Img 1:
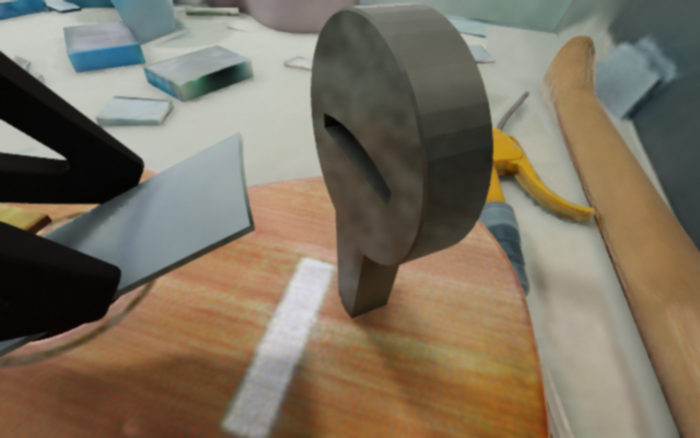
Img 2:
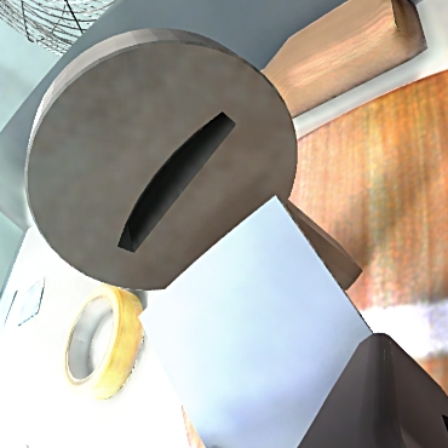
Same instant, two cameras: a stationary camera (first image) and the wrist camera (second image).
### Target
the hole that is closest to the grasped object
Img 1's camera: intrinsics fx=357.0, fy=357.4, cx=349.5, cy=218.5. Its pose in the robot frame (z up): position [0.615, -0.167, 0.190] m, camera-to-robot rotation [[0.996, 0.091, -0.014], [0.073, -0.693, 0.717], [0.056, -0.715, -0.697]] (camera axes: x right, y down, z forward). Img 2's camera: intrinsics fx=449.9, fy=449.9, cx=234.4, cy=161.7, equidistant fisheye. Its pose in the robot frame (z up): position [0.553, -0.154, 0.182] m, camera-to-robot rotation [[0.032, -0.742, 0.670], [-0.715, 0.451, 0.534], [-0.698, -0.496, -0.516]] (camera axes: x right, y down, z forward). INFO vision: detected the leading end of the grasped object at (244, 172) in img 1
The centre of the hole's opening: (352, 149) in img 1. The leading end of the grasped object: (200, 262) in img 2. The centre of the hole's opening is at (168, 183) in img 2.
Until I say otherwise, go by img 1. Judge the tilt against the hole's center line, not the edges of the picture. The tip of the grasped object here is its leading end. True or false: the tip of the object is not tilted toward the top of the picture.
False
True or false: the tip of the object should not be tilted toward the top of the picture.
True
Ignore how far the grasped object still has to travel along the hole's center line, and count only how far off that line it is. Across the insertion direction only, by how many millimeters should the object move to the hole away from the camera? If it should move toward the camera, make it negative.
-1 mm
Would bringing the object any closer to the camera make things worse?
No
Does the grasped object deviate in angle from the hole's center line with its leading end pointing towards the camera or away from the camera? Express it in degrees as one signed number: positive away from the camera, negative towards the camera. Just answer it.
-23
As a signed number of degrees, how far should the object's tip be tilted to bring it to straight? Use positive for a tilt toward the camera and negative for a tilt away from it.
-23°
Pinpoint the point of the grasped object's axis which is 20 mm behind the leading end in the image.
(169, 211)
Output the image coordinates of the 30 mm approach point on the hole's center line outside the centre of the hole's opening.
(230, 175)
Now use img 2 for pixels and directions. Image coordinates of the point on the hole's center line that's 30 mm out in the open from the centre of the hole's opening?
(206, 271)
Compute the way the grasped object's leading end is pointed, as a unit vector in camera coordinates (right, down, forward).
[-0.49, -0.71, 0.51]
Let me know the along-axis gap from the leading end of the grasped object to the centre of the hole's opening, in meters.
0.027
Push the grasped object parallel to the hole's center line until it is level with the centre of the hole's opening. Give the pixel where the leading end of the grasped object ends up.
(168, 186)
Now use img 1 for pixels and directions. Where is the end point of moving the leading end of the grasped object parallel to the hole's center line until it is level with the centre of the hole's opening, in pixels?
(351, 149)
